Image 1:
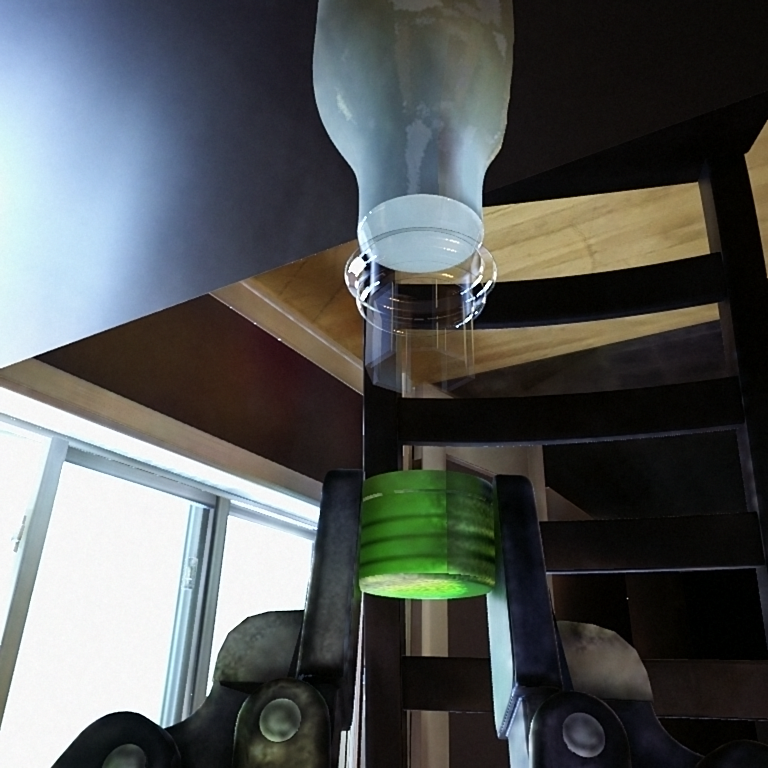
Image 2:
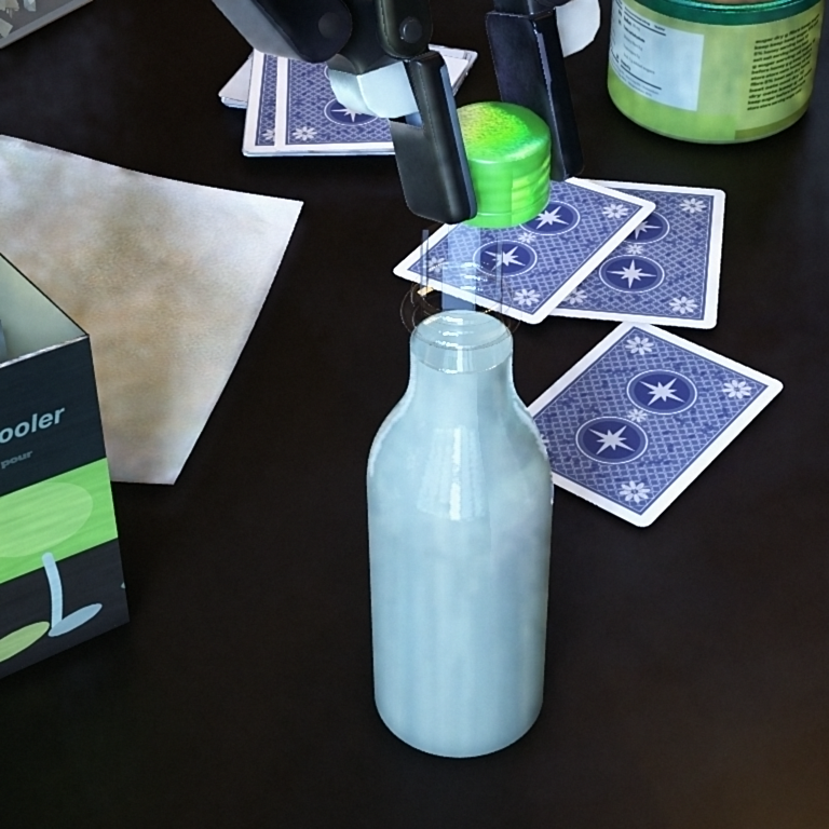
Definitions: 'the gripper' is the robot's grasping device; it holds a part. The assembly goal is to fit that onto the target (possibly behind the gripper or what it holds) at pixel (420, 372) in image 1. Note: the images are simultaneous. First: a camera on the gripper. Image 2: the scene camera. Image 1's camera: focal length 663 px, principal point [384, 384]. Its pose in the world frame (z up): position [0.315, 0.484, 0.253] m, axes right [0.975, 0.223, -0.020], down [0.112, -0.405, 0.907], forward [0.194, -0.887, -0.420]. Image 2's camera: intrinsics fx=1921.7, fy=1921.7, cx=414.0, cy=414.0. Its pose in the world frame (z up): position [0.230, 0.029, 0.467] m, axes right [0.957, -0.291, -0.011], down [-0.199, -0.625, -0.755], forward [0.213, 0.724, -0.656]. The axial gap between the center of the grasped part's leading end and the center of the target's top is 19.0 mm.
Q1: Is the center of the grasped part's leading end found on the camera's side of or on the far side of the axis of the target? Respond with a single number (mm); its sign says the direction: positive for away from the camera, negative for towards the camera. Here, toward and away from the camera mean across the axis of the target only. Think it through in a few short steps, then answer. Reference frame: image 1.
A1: Image 1: leading end at [424, 491], target at [420, 372]
Image 2: leading end at [492, 196], target at [462, 241]
Let g be the gap along the axis, d the offset away from image 1's camera, and s the offset to the right in image 1
s ≈ 0.6 mm
In image 1 it looks 21.9 mm out along the axis: 0.9 g + 0.44 d = 21.9
In image 2 it looks 10.2 mm out along the axis: 0.81 g - 0.48 d + 0.33 s = 10.2
Solving: g = 18.9 mm, d = 11.1 mm
Answer: 11.1
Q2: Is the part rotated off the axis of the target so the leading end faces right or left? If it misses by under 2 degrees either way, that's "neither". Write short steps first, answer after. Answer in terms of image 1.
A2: Leading end at [424, 491]
10 mm back along its center line: [425, 545]
If it were straight, that would be at [425, 545]
The difference has a component of 0.1 px right
At about 5.61 px/mm, that's 0.1 / 5.61 = 0.0 mm
Its back end leans asin(0.0 / 10) = 0° that way
Answer: neither
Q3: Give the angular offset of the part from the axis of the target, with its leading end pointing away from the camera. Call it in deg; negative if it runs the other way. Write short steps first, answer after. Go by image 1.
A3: If it were straight, the part would be seen about 74° from end-on
It's seen about 74° from end-on
Its back end leans 74 - 74 = 0°
Answer: 0
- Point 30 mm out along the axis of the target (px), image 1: [421, 538]
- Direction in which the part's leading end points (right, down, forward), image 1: [0.02, -0.90, 0.43]
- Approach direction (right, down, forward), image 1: [0.02, -0.91, 0.42]
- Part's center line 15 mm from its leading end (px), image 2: [493, 139]
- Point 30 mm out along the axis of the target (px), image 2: [462, 133]
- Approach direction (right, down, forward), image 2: [0.01, 0.75, 0.66]
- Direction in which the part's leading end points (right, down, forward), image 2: [0.02, 0.76, 0.65]
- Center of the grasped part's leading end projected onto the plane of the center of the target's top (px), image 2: [491, 264]
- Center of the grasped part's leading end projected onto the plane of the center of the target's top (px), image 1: [424, 397]
